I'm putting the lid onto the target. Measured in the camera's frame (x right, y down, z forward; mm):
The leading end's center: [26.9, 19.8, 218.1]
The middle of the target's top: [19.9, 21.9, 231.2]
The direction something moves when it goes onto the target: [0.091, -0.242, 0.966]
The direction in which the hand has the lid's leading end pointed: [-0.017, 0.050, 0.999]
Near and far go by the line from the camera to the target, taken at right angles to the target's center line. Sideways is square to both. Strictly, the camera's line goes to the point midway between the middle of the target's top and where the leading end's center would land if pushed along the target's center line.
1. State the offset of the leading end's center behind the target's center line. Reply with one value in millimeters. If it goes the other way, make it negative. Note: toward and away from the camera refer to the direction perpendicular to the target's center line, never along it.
-4.8
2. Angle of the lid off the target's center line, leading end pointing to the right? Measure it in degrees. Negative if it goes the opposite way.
-6.8
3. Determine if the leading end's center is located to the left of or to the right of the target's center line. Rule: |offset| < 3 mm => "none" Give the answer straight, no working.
Right
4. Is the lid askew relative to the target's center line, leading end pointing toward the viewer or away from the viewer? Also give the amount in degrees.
Away, 16.7°
